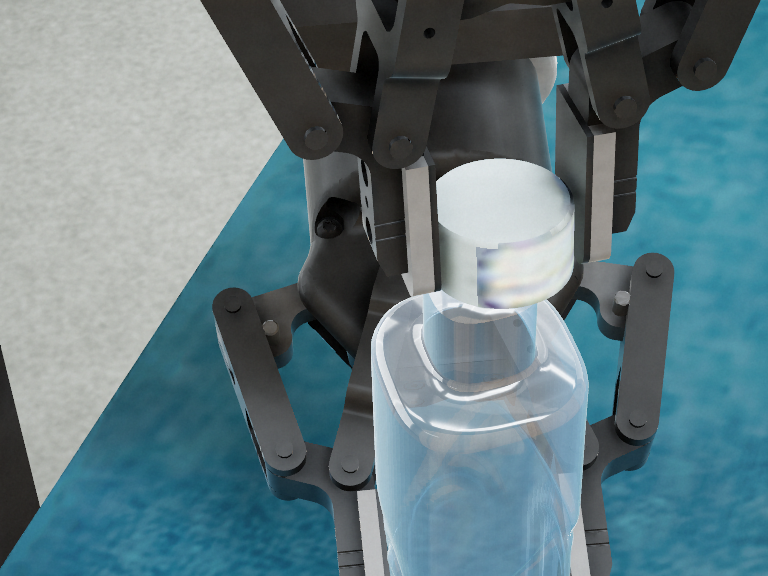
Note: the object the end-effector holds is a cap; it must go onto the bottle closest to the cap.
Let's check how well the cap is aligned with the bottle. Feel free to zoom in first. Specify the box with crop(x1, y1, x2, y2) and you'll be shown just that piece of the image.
crop(350, 130, 630, 410)
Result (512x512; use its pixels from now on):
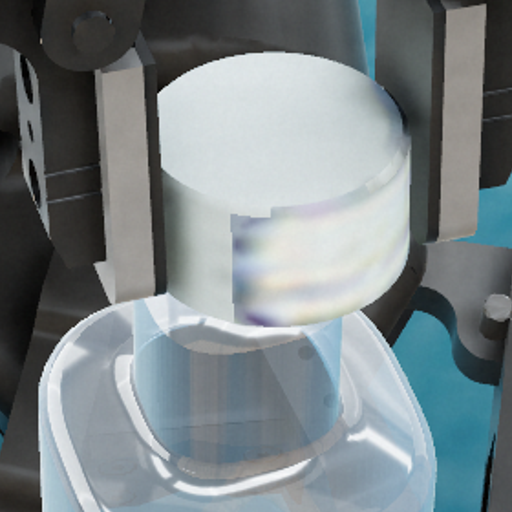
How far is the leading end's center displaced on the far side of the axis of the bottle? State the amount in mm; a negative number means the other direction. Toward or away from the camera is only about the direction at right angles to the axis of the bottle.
3.4
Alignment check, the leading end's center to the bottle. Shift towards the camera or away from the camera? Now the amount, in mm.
3.4 mm towards
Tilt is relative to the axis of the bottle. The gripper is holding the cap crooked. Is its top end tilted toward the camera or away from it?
away
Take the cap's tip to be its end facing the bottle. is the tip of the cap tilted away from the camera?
no
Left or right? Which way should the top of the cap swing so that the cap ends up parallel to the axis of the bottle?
right
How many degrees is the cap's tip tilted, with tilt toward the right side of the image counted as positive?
2°
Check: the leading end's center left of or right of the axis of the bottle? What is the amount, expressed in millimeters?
4.8 mm right
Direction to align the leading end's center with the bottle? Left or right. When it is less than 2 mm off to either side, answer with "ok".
left
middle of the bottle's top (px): (237, 273)
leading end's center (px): (275, 242)
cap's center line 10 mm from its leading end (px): (273, 179)
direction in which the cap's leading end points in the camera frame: [0.06, 0.78, 0.62]
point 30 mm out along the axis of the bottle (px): (239, 100)
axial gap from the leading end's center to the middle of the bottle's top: 2.3 mm
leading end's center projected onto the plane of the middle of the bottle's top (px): (275, 255)
